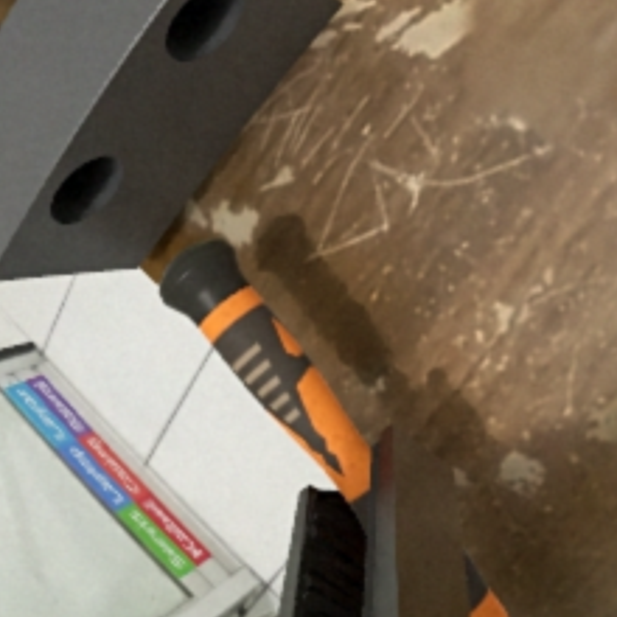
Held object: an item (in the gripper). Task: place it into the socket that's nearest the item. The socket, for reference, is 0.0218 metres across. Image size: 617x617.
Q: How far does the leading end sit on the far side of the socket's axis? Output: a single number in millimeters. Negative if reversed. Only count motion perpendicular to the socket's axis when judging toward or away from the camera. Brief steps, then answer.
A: Leading end at x=182, y=254, socket at x=87, y=190
Gap along the axis ≈ 30.2 mm
Pushed straight in, it lands at x=106, y=171
Its miss has a component of 1.5 px towards the camera
Scale that way ≈ 2.11 px/mm
Offset = 1.5 / 2.11 = 0.7 mm
=> -0.7
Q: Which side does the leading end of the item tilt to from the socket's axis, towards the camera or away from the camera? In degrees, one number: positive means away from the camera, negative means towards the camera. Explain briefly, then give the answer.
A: If it were straight, the item would be seen about 66° from end-on
It's seen about 75° from end-on
Its back end leans 75 - 66 = 9° away from the camera, so its leading end points towards the camera
=> -9
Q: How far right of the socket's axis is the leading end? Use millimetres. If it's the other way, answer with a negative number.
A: 6.4
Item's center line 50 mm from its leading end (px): x=319, y=425
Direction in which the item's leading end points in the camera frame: [-0.62, -0.78, 0.01]
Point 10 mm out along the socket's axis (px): x=110, y=216
